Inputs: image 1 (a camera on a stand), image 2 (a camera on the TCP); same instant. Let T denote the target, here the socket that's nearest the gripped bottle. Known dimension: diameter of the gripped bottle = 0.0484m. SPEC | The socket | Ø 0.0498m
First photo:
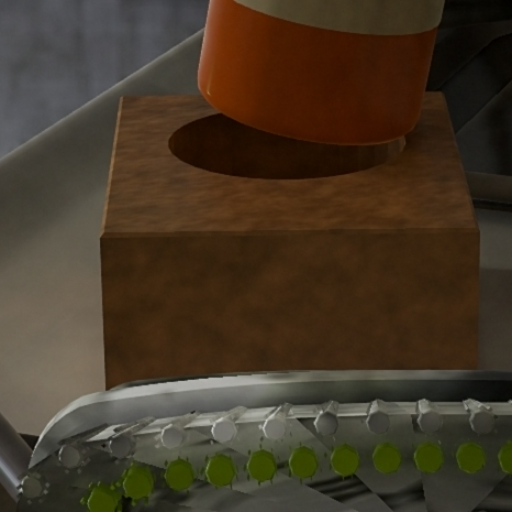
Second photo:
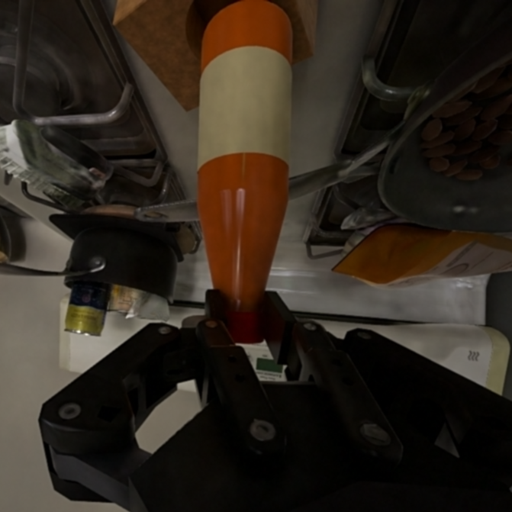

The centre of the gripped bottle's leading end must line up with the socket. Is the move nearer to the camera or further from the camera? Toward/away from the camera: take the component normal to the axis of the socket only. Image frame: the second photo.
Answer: further

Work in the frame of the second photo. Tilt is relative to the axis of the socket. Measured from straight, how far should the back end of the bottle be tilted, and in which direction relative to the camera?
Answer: 9°, toward the camera
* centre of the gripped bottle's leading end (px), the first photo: (305, 111)
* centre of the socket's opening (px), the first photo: (286, 141)
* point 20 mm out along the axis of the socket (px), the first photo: (286, 49)
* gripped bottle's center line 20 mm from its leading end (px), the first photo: (322, 21)
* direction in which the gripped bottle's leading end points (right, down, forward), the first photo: [-0.17, 0.91, 0.37]
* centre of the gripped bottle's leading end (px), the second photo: (246, 37)
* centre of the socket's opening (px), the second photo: (230, 32)
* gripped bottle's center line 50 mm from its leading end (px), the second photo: (243, 128)
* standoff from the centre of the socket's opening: 4.0 mm
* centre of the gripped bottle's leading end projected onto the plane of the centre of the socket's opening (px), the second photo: (246, 31)
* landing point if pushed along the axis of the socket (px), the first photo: (305, 129)
